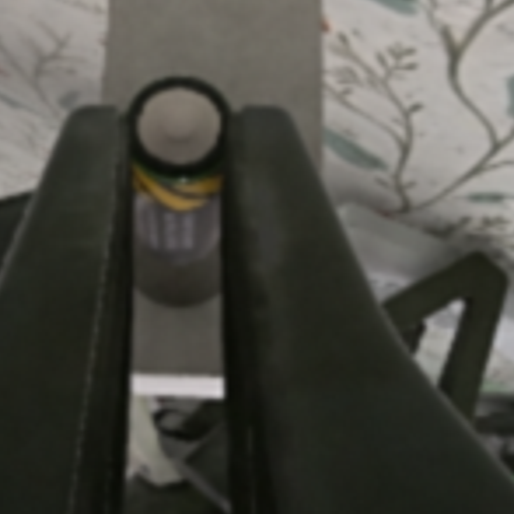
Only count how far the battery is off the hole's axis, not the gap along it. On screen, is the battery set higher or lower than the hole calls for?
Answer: higher

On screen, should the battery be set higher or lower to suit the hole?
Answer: lower

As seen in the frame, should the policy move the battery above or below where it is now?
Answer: Below
